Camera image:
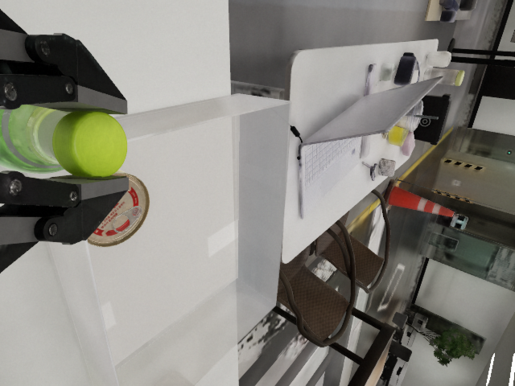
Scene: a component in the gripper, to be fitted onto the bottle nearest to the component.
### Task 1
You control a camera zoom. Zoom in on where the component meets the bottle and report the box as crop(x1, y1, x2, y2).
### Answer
crop(20, 90, 150, 220)
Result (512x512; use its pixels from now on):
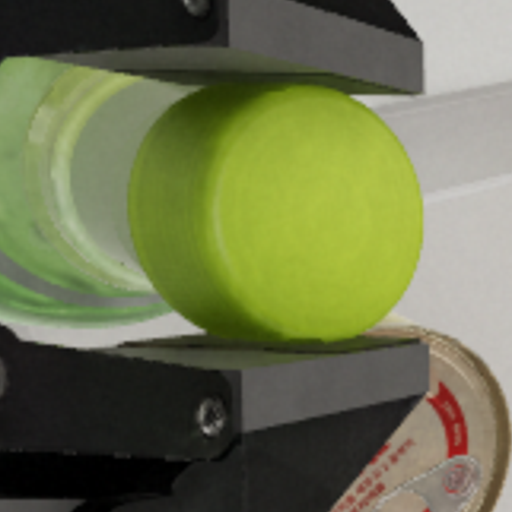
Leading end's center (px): [254, 214]
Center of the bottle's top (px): [228, 197]
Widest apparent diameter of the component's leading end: 263 px
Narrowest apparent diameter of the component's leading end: 231 px
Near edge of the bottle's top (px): [120, 148]
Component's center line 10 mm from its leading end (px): [314, 216]
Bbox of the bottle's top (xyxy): [109, 89, 333, 301]
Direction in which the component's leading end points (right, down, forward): [-0.90, -0.08, 0.43]
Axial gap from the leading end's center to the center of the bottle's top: 6.5 mm
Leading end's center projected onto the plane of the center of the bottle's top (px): [227, 202]
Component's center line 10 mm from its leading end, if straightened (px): [298, 234]

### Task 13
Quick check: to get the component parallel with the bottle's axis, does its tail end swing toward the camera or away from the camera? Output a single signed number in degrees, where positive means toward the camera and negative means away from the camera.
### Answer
6

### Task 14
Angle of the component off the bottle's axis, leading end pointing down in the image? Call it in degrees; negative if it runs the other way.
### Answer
15

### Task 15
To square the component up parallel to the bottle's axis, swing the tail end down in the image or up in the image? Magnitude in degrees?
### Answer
Down, 15 deg
